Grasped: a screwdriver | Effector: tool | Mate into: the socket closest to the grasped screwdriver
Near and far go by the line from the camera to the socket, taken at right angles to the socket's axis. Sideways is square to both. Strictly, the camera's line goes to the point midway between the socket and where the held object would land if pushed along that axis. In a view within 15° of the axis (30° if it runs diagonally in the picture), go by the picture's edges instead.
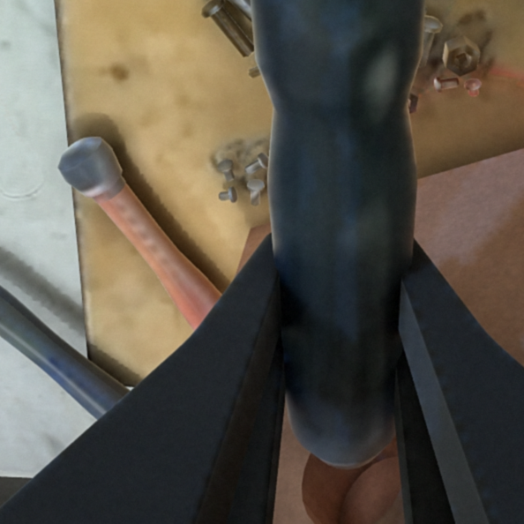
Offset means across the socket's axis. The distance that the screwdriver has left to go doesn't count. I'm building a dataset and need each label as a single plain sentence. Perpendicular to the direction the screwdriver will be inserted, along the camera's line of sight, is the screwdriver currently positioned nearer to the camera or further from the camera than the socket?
It is positioned nearer to the camera.

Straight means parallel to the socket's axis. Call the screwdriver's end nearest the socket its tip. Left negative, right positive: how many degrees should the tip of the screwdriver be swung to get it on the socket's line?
21°

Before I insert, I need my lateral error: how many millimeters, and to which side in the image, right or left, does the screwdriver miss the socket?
3 mm, right
